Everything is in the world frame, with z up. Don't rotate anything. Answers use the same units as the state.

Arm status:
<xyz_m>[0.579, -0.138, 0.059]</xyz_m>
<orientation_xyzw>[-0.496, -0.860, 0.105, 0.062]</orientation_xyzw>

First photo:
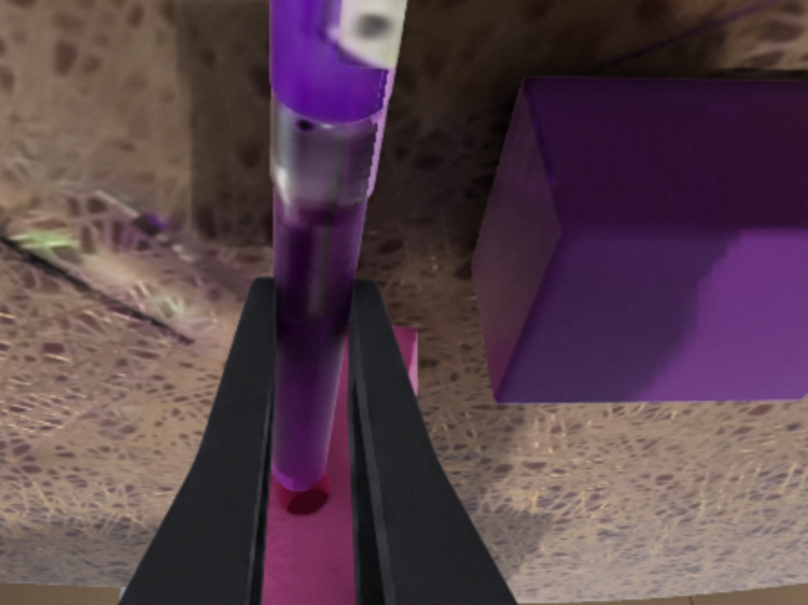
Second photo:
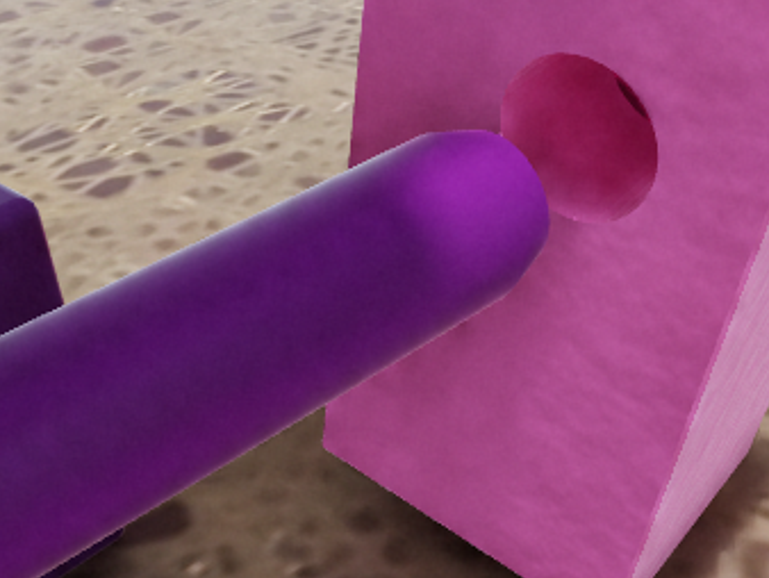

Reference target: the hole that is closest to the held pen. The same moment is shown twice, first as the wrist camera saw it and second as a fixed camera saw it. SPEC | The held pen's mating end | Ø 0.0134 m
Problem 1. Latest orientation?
[-0.496, -0.860, 0.105, 0.062]

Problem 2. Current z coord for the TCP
0.059
